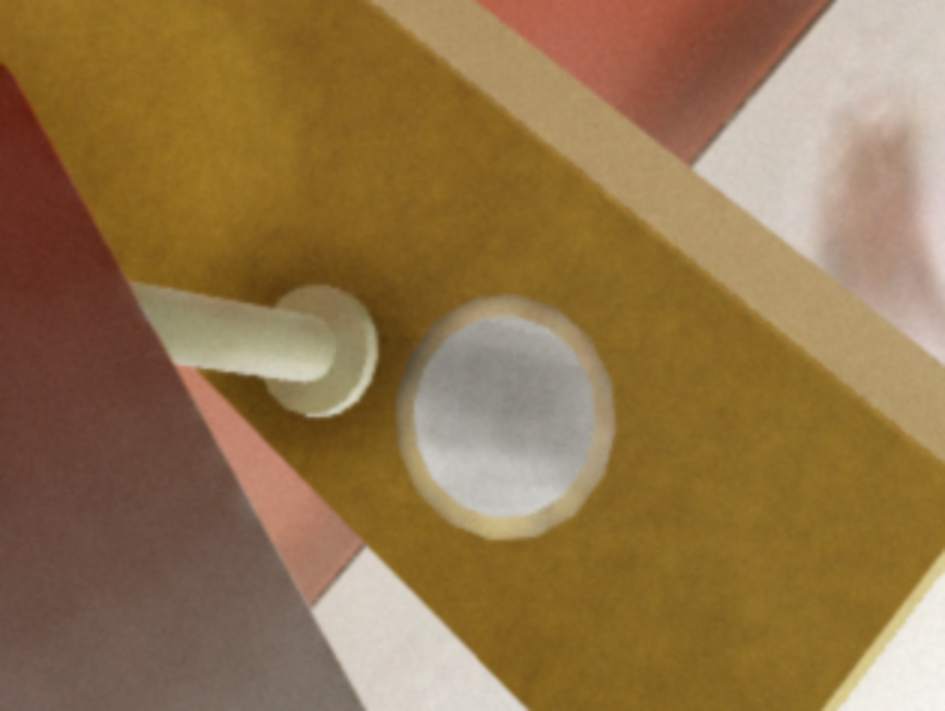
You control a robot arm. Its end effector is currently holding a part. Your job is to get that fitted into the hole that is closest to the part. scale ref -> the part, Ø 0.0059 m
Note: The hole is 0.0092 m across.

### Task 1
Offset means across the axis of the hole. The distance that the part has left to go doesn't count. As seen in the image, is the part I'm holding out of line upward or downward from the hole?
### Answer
upward
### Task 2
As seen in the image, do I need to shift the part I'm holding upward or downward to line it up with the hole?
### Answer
downward
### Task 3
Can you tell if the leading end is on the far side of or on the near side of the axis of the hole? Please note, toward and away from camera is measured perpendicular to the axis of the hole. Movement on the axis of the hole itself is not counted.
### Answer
Far side
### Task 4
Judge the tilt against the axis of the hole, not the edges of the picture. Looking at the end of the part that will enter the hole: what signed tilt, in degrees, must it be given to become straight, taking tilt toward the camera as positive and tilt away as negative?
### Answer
-3°
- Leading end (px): (322, 350)
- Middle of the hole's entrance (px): (502, 415)
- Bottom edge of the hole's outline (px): (489, 517)
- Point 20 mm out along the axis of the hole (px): (305, 386)
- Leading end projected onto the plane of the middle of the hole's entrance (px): (379, 361)
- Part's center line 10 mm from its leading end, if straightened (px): (214, 331)
